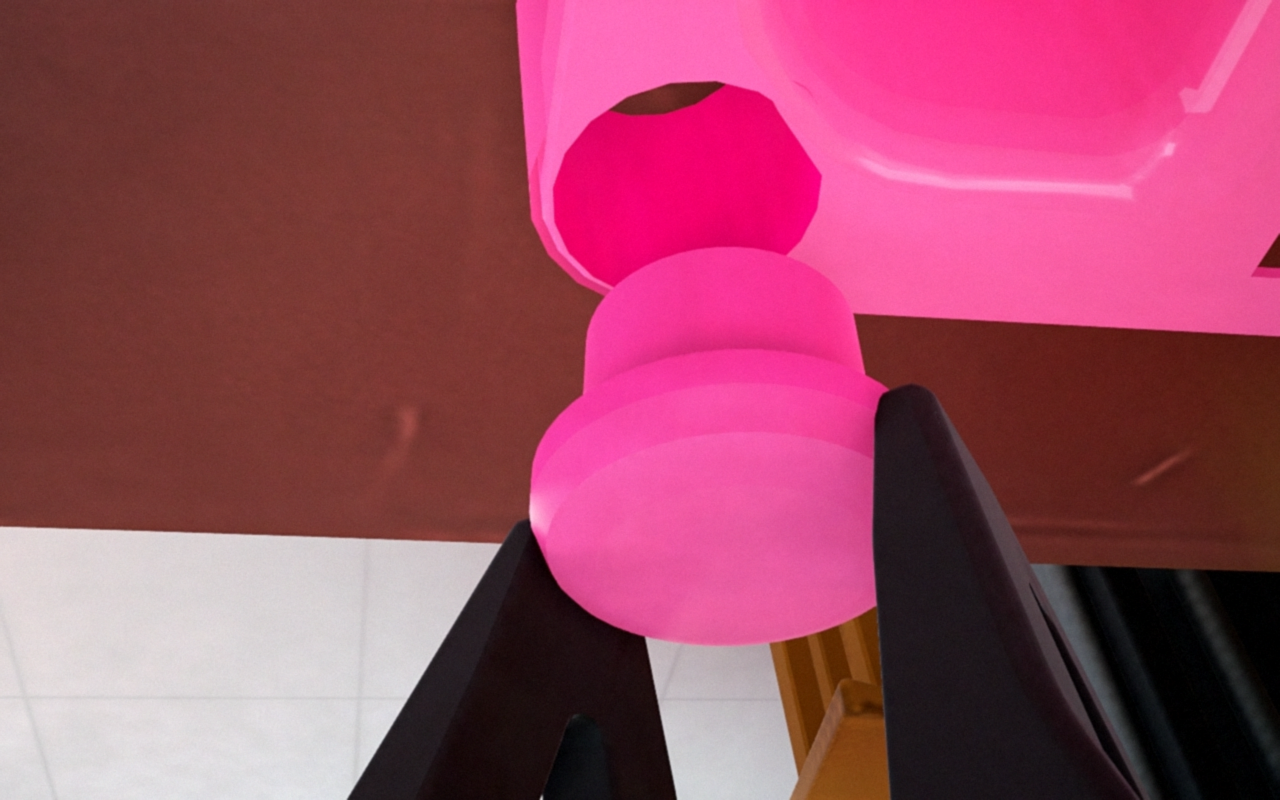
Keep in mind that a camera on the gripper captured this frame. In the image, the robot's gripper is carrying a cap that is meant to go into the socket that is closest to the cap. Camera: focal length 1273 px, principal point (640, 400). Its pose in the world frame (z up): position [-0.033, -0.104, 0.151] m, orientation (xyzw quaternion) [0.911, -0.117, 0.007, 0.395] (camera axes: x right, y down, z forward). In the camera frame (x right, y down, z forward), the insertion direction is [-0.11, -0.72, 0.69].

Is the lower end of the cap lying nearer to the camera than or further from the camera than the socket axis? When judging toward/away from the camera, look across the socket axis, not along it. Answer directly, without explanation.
further
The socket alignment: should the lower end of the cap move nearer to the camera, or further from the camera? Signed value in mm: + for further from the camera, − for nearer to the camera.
-3.2
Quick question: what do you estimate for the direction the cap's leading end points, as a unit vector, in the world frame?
[0.11, 0.03, -0.99]
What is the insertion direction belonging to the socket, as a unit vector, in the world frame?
[0.00, 0.00, -1.00]
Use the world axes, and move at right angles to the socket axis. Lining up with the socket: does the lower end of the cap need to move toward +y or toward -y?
+y
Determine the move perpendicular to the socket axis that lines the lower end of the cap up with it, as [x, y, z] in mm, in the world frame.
[0.0, 3.2, 0.0]
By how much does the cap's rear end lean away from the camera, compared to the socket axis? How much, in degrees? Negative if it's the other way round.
2
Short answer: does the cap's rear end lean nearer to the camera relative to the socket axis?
no
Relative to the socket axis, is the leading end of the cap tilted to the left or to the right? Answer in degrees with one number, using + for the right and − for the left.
6
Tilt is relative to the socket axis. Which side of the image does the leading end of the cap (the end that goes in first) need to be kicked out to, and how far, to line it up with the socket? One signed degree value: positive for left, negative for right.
6°
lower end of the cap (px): (720, 346)
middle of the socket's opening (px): (687, 198)
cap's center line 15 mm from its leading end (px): (730, 494)
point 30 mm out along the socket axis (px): (742, 451)
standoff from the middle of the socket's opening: 15.8 mm
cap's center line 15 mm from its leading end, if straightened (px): (751, 486)
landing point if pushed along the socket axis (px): (694, 226)
